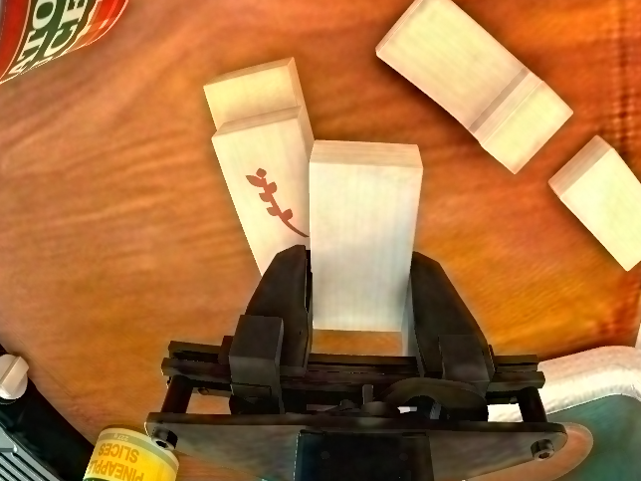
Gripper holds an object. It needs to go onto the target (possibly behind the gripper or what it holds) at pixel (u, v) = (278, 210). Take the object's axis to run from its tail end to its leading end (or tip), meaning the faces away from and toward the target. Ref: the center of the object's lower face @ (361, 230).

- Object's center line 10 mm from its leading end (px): (361, 249)
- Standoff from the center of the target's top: 12 mm
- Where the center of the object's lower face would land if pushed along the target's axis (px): (360, 211)

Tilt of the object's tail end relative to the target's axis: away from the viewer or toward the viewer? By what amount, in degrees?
2 deg away

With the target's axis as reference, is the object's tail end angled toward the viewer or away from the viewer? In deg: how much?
2 deg away

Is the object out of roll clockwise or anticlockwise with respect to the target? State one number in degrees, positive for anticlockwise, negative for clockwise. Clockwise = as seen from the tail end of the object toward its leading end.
-14

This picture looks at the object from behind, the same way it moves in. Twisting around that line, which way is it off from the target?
Clockwise.

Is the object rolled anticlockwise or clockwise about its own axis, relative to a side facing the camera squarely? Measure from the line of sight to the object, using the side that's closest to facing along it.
Clockwise

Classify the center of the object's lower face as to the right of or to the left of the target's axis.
Right

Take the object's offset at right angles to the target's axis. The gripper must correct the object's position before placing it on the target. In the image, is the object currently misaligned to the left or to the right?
To the right

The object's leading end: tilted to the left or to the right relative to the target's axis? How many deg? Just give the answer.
0 deg
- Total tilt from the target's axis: 2 deg
